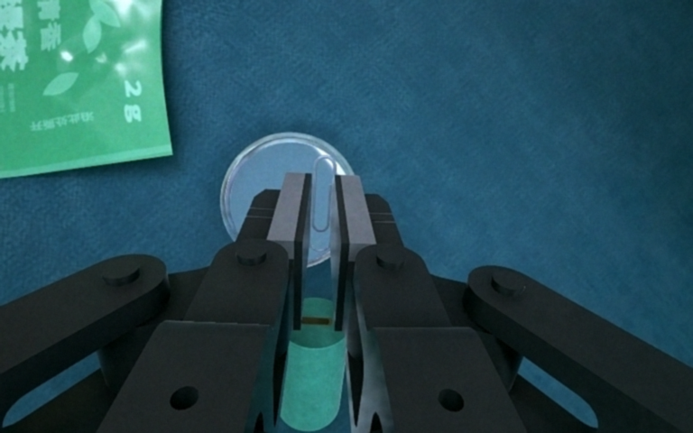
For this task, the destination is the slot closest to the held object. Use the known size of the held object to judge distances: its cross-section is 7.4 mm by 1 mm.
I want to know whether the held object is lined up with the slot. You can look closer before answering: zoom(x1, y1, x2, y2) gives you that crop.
zoom(210, 110, 460, 360)
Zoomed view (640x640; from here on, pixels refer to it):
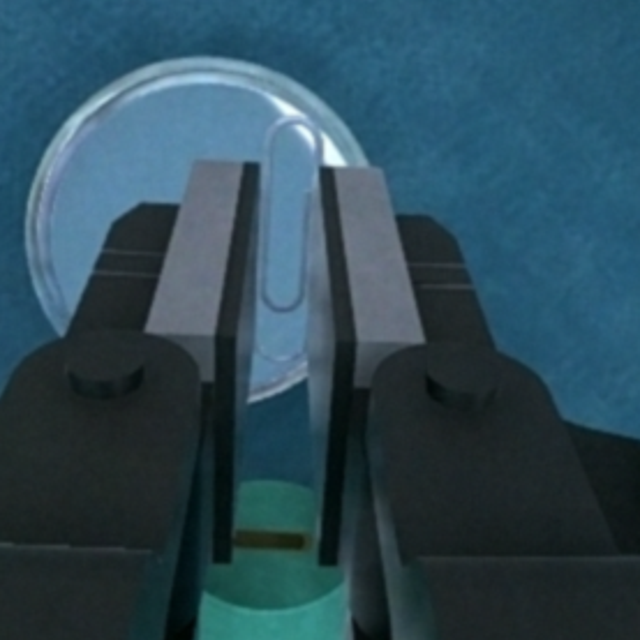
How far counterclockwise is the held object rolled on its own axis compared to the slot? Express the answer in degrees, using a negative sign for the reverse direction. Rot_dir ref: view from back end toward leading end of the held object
3
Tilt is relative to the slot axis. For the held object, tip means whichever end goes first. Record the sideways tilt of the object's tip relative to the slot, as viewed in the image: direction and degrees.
Right, 2°
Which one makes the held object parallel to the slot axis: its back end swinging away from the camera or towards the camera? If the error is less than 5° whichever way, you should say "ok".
towards
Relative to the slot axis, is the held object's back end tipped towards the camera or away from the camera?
away
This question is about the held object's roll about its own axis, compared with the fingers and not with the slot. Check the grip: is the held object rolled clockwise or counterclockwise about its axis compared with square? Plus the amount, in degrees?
3° counterclockwise
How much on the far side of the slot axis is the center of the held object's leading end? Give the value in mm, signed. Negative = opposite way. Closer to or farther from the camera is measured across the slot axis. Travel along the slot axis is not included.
0.6
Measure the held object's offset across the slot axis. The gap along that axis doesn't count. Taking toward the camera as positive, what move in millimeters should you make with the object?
0.6 mm
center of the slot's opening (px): (267, 540)
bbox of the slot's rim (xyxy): [230, 530, 304, 550]
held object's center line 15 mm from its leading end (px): (285, 234)
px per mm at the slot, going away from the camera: 5.7
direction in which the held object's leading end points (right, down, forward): [-0.06, 0.97, 0.25]
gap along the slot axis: 26.0 mm
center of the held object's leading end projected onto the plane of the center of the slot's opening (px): (266, 536)
